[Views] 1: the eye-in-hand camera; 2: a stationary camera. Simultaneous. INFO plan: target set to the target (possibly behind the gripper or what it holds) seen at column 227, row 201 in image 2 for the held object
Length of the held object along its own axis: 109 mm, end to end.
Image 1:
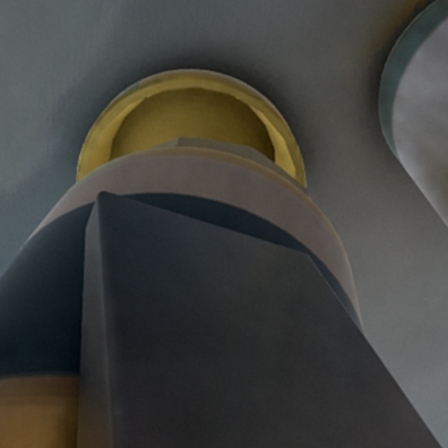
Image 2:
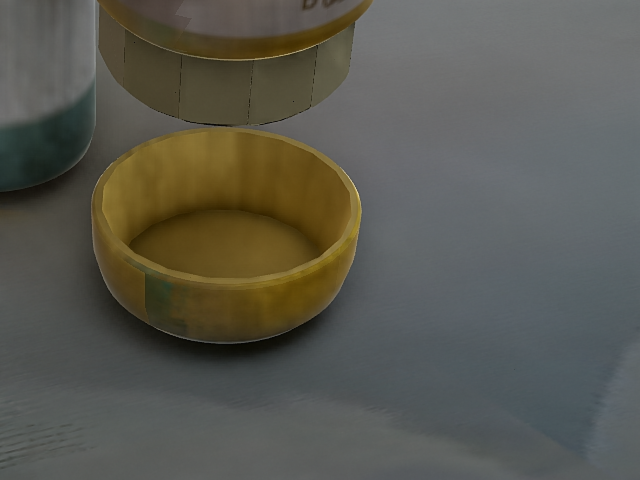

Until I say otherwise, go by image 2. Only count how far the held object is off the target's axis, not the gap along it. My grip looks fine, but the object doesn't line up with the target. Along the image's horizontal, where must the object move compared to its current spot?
To the right of it.

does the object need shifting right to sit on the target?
yes

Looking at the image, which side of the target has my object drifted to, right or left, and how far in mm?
Left, 1.6 mm

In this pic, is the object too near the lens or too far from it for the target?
Too far

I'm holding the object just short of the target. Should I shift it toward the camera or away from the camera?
I should shift it toward the camera.

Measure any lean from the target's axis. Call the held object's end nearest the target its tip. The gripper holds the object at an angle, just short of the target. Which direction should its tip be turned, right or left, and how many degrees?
Right, 2 degrees

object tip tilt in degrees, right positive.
-2

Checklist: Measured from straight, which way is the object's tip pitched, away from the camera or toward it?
The tip is pitched 5° away from the camera.
